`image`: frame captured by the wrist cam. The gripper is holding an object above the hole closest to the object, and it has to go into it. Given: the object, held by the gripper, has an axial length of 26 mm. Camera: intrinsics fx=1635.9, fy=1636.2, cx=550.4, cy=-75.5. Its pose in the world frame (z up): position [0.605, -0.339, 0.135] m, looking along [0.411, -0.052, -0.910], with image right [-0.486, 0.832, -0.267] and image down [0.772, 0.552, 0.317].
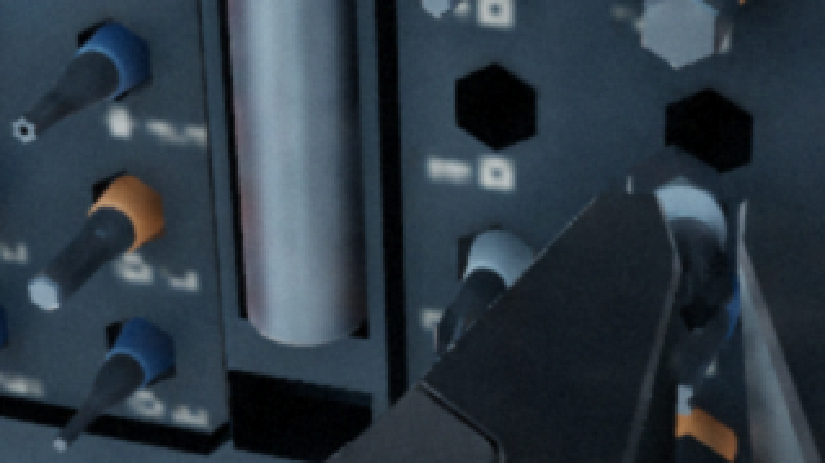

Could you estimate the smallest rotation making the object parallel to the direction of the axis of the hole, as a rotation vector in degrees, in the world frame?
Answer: [6, 19, 0]
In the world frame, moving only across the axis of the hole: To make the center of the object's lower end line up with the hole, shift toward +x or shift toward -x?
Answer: +x
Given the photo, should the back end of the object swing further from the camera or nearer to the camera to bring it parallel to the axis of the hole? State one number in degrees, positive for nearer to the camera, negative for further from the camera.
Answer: -17
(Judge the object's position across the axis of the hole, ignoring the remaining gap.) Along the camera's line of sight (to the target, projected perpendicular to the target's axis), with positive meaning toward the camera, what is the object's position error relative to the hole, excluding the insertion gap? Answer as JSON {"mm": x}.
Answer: {"mm": 1.7}
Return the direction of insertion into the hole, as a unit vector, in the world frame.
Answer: [0.00, 0.00, -1.00]
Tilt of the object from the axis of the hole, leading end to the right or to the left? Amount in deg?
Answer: 9 deg left
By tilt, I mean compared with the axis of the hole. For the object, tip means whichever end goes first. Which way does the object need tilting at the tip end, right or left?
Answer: Right
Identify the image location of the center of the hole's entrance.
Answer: (709, 133)
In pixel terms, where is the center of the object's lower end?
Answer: (671, 191)
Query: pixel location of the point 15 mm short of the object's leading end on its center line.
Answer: (685, 255)
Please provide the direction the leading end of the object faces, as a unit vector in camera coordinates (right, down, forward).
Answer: [0.01, -0.11, 0.99]
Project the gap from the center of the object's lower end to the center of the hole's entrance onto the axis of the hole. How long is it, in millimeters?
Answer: 13.7 mm
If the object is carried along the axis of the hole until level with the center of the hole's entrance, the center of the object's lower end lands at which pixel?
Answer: (705, 111)
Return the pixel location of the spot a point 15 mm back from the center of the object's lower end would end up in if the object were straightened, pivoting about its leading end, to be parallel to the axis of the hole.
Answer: (624, 299)
